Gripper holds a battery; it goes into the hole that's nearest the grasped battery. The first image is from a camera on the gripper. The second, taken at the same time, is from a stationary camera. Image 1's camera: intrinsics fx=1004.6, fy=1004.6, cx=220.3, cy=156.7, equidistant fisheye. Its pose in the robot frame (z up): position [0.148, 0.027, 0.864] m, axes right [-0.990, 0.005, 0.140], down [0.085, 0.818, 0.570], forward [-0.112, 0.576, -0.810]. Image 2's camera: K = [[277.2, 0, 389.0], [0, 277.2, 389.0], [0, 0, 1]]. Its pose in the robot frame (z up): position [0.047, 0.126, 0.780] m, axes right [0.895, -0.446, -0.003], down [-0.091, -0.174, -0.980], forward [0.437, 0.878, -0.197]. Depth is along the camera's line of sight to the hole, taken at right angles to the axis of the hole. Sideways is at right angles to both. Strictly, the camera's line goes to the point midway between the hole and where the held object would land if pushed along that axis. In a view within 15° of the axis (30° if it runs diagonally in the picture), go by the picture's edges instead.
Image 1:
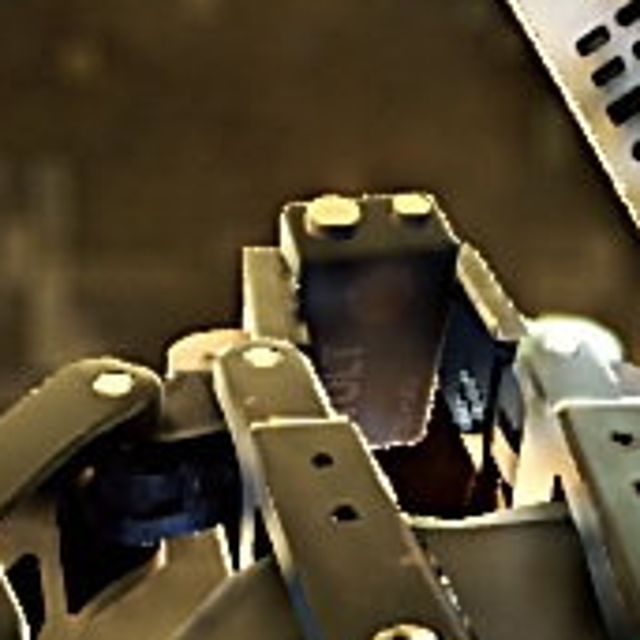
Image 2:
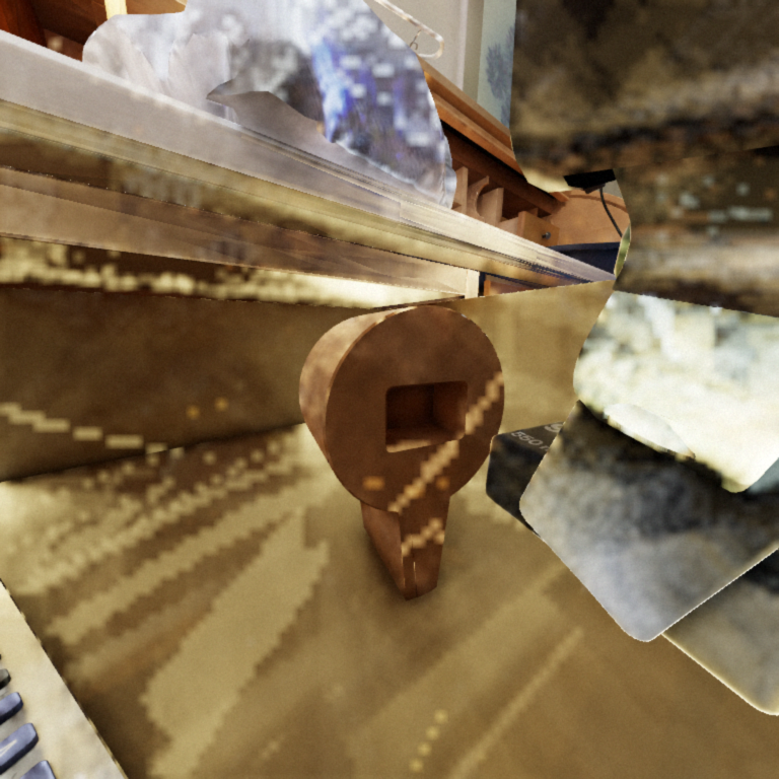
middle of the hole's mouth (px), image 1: (429, 501)
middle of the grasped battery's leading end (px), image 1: (346, 421)
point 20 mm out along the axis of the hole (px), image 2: (478, 437)
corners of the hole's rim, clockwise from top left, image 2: (385, 386), (468, 379), (464, 438), (385, 453)
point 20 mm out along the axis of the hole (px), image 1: (447, 437)
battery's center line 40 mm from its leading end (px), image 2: (769, 586)
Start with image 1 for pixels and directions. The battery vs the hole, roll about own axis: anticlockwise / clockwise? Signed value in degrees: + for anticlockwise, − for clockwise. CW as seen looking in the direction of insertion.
+1
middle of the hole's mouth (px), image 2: (428, 415)
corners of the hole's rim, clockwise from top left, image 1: (351, 473), (481, 455), (509, 528), (372, 550)
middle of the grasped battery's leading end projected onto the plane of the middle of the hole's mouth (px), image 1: (337, 480)
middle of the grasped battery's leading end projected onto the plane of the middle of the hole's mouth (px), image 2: (472, 432)
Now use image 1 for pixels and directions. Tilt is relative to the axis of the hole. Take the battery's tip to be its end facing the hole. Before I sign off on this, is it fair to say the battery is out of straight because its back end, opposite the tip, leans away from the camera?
Yes
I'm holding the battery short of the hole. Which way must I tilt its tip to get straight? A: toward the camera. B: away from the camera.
B
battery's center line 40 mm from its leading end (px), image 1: (368, 248)
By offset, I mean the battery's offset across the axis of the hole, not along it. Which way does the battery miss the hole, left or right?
left
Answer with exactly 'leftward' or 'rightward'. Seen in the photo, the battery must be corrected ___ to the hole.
rightward
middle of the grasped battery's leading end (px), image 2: (522, 455)
